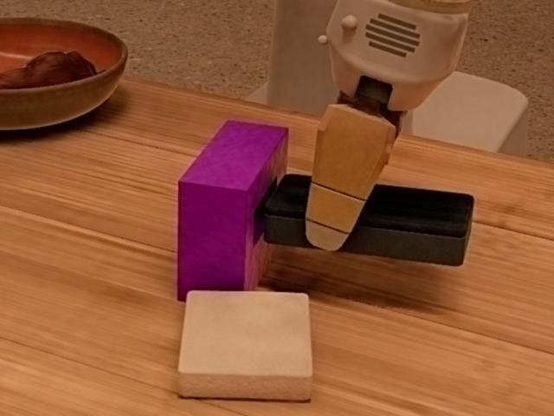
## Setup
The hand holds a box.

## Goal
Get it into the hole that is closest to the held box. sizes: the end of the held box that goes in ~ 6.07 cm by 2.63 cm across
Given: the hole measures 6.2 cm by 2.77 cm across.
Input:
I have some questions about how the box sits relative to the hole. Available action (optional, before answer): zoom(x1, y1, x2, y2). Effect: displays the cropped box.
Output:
zoom(190, 60, 490, 360)
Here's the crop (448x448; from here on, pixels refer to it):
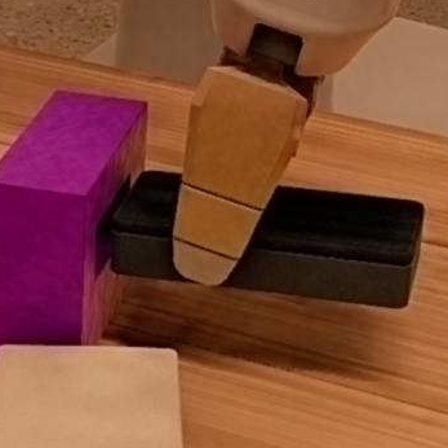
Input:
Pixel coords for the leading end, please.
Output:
(124, 219)
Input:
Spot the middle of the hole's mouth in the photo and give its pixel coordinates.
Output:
(113, 226)
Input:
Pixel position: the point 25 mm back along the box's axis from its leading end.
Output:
(179, 226)
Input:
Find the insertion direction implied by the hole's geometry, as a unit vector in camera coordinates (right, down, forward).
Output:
[-0.97, -0.14, 0.20]
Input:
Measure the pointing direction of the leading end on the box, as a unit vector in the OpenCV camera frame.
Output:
[-0.97, -0.12, 0.20]
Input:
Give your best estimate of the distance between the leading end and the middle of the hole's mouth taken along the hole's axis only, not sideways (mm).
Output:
5
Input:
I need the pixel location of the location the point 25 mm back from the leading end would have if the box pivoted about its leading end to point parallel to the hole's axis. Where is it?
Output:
(179, 227)
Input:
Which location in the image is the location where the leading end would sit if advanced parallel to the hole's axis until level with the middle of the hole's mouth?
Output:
(114, 218)
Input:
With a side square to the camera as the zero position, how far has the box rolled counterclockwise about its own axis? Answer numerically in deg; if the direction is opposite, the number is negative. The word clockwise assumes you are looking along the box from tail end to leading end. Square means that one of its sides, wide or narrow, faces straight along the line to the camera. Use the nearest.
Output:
24.3
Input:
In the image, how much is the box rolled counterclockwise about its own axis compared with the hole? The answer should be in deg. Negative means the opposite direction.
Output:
-1.1
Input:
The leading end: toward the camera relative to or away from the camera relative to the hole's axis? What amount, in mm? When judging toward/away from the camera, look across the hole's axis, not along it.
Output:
Unclear from this view: somewhere between 1 mm toward and 11 mm away. A closer look or another angle would help.
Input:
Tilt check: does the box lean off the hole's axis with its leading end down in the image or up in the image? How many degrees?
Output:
1.1° down
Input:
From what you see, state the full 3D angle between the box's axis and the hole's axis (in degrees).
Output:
1.1
